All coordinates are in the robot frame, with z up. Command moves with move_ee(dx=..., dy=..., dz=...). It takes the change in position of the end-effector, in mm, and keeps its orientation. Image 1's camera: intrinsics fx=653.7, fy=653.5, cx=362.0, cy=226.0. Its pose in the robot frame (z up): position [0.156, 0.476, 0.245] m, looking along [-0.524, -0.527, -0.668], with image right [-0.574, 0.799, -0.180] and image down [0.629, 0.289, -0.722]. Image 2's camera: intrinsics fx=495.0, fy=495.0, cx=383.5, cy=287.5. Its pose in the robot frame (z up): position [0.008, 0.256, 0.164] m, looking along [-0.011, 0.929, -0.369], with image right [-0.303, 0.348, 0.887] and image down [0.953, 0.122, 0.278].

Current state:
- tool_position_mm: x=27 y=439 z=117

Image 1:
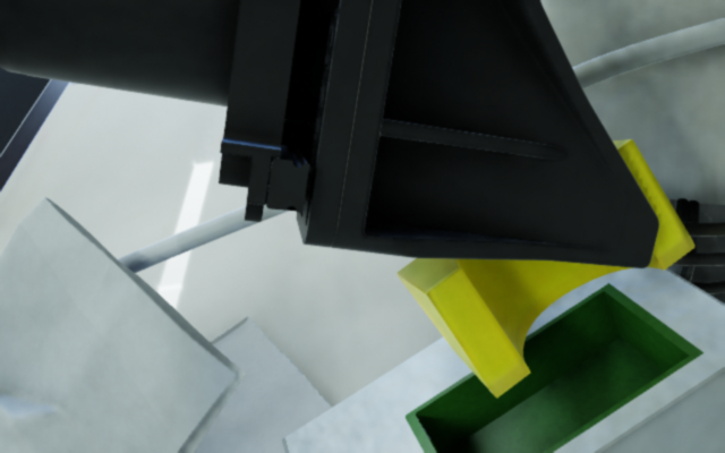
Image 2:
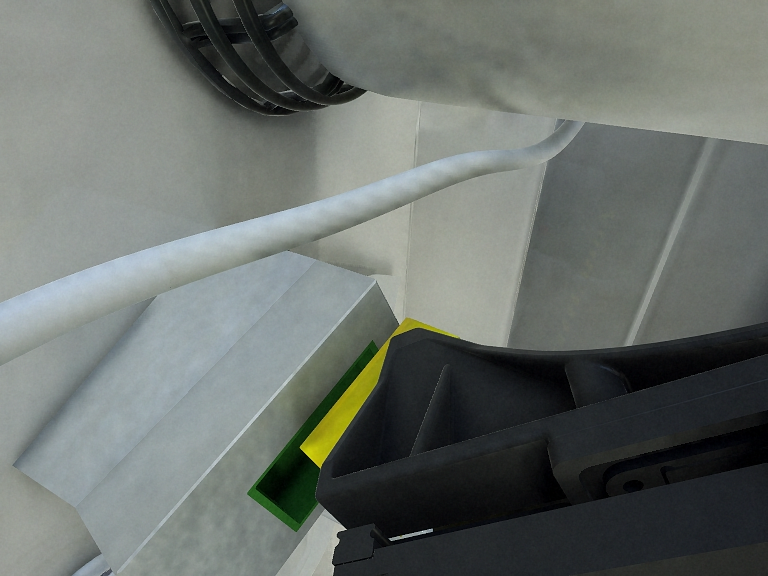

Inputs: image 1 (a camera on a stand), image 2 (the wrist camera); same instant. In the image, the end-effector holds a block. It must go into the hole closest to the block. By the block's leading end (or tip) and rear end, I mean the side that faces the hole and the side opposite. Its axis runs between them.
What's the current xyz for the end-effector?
x=27 y=439 z=117
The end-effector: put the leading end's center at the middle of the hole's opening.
move_ee(dx=18, dy=1, dz=-13)
